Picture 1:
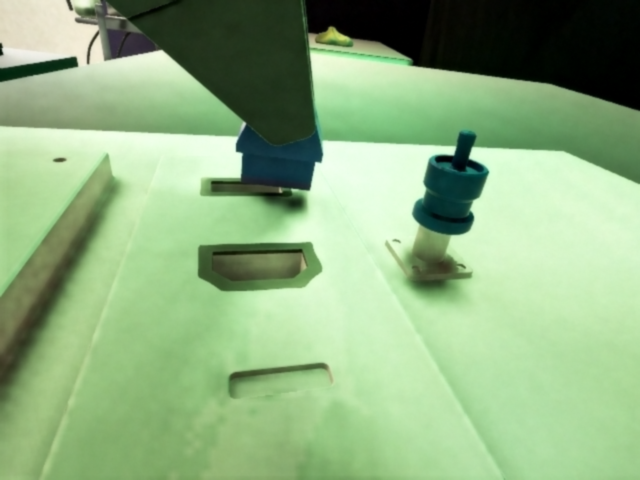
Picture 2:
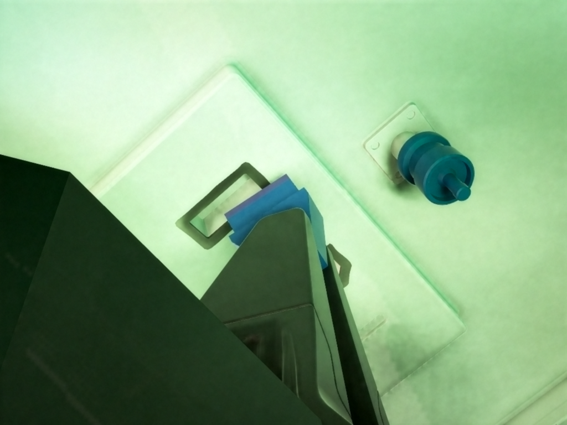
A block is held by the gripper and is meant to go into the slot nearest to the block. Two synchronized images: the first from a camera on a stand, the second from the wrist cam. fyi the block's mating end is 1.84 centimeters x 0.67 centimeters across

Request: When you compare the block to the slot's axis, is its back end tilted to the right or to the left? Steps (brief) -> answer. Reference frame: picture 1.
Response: Leading end at [276, 180]
10 mm back along its center line: [280, 146]
If it were straight, that would be at [278, 144]
The difference has a component of 1.3 px to the right
At about 3.95 px/mm, that's 1.3 / 3.95 = 0.3 mm
Its back end leans asin(0.3 / 10) = 2° that way, so its leading end points to the left
So: Right

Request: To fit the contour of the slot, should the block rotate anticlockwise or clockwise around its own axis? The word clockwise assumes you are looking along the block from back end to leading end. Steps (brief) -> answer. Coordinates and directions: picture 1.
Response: Across its leading end, its midline runs from [242, 175] to [310, 184]
Matched to the slot, that would run from [242, 179] to [309, 181]
So it's rolled about 10° clockwise
So: Anticlockwise

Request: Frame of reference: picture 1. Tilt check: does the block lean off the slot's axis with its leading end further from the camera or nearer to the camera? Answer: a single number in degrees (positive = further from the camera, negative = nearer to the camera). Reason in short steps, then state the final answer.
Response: Leading end at [276, 180]
10 mm back along its center line: [280, 146]
If it were straight, that would be at [278, 144]
The difference has a component of 2.2 px nearer to the camera
At about 1.23 px/mm, that's 2.2 / 1.23 = 1.8 mm
Its back end leans asin(1.8 / 10) = 10° that way, so its leading end points further from the camera
So: 10

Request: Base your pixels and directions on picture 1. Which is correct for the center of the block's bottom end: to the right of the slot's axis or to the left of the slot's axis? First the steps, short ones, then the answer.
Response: Leading end at [276, 180], slot at [246, 186]
Gap along the axis ≈ 3.6 mm
Pushed straight in, it lands at [275, 192]
Its miss has a component of 29.3 px to the right
Scale that way ≈ 3.66 px/mm
Offset = 29.3 / 3.66 = 8.0 mm
So: Right

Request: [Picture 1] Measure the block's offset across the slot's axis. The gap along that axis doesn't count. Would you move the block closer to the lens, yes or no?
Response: No

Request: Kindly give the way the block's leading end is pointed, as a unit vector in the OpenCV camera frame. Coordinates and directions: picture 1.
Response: [-0.16, 0.74, 0.65]

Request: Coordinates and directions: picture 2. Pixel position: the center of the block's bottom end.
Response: [260, 202]

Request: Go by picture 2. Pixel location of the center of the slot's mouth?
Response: [226, 206]

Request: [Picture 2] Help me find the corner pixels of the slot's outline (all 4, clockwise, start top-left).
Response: [188, 222], [245, 172], [264, 191], [208, 239]

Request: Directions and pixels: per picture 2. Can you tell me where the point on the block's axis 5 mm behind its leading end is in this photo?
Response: [267, 213]

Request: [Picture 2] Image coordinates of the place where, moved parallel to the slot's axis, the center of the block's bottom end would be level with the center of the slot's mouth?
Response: [257, 195]
